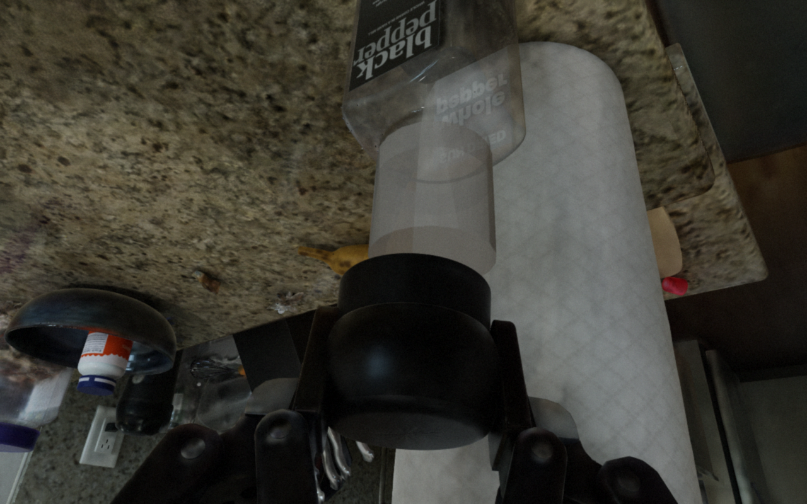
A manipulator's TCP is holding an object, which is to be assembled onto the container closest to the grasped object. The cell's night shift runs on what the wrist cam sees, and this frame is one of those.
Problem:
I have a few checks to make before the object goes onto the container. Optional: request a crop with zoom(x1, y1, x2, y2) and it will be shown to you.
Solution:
zoom(260, 184, 580, 504)
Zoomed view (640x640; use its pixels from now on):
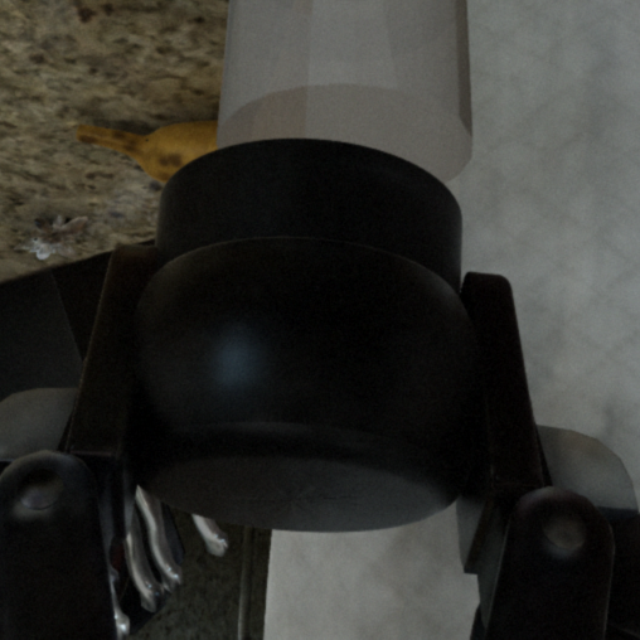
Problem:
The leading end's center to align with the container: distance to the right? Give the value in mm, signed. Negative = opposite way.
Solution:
5.1
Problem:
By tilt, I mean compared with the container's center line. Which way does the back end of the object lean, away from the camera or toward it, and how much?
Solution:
Toward the camera, 4 degrees.
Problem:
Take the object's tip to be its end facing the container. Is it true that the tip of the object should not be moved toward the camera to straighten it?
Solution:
No
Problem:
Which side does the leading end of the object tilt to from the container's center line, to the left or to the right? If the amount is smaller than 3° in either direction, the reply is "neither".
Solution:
neither
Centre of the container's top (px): (343, 151)
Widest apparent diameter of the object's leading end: 303 px
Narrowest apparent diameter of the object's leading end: 146 px
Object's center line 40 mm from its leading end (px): (293, 475)
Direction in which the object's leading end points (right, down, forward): [0.07, -0.84, 0.55]
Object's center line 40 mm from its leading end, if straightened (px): (299, 480)
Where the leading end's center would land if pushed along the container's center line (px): (312, 149)
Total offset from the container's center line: 5.1 mm
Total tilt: 4°
